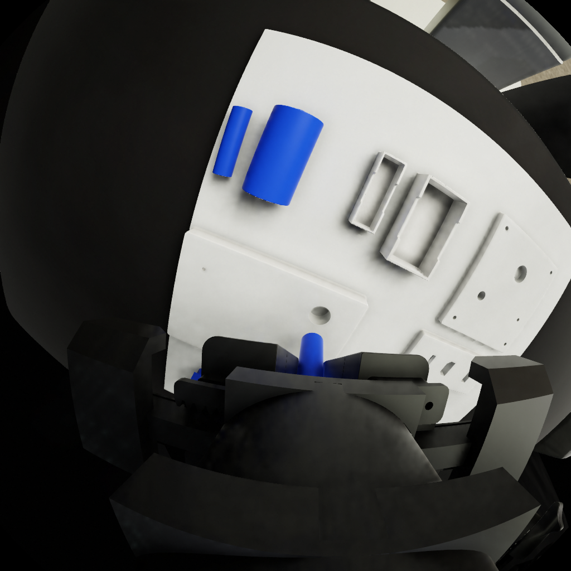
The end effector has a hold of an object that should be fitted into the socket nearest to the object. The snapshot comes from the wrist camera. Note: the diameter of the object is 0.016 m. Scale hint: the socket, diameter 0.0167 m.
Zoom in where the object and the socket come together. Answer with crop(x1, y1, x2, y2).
crop(250, 260, 370, 380)
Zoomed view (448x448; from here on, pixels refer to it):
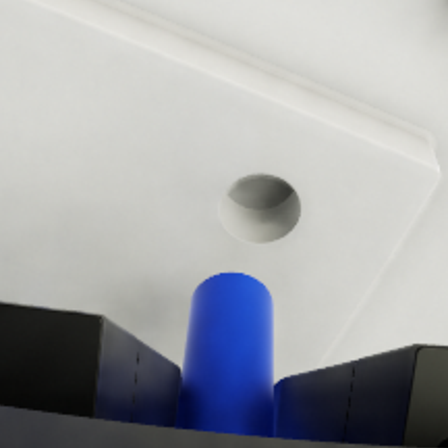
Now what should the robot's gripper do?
Tilt the object's tail end 2° away from the camera, pivoting on its leading end. Shift the object 5.4 mm right and 8.2 mm towards the camera. Then push it straight in.
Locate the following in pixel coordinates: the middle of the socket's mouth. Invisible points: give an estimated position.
[259, 209]
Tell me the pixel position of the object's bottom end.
[231, 305]
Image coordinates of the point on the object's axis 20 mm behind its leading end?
[227, 370]
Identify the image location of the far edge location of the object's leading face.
[231, 338]
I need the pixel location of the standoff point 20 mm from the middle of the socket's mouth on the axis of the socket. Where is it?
[260, 265]
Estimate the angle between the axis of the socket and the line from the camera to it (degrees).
32
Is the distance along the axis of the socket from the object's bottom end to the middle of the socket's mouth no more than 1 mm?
no
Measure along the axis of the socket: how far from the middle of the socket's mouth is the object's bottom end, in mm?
21.8 mm
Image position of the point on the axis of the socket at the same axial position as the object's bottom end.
[260, 270]
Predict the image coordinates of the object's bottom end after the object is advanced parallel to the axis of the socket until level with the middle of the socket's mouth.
[233, 242]
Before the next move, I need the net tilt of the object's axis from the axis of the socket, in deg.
3
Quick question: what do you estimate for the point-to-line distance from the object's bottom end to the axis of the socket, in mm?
9.8
